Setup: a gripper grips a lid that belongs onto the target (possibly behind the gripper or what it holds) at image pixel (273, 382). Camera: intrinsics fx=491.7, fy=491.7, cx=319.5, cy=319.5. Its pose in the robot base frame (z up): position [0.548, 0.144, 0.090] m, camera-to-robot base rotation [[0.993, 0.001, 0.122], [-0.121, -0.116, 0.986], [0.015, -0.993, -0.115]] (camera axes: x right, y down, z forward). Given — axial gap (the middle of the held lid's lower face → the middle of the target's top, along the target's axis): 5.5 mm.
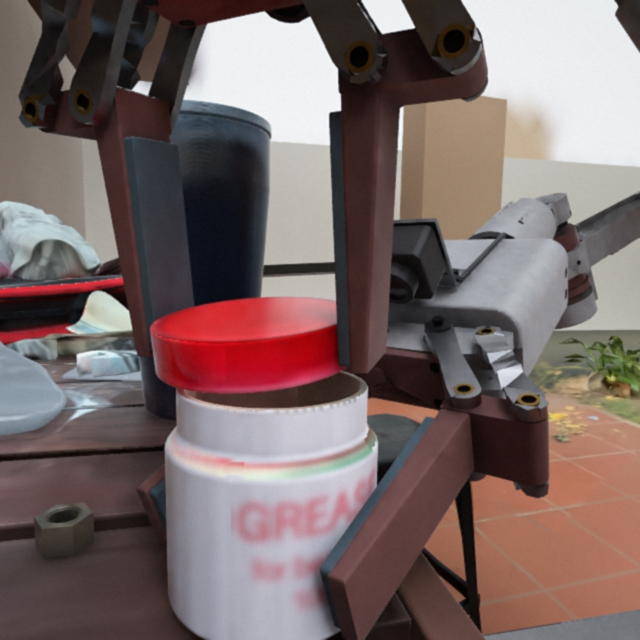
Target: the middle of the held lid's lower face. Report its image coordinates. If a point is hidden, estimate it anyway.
(258, 357)
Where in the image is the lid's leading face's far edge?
(259, 333)
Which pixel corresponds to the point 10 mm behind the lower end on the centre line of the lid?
(255, 323)
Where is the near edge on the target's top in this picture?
(275, 410)
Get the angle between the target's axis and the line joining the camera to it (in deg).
76 deg
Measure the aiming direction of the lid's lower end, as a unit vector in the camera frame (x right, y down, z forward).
[0.05, 0.97, 0.22]
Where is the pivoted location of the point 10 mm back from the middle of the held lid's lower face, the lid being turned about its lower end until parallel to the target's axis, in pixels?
(258, 322)
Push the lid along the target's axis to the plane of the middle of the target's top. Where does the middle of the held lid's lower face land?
(258, 376)
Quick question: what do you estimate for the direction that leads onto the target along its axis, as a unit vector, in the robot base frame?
[0.00, 0.00, -1.00]
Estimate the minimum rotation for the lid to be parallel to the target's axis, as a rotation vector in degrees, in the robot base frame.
[-6, 5, 0]
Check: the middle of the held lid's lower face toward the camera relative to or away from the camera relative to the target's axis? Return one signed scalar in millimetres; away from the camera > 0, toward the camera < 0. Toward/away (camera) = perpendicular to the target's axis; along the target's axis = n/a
7.5
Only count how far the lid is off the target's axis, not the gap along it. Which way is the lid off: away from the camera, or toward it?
away
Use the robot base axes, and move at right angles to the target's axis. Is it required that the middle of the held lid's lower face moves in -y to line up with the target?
yes
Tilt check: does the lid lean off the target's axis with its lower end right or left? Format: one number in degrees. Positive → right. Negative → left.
5
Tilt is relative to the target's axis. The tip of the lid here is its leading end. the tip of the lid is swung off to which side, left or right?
right
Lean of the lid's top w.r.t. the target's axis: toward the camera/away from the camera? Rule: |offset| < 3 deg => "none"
toward
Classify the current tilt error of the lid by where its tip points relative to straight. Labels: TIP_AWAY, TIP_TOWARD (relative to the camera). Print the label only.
TIP_AWAY
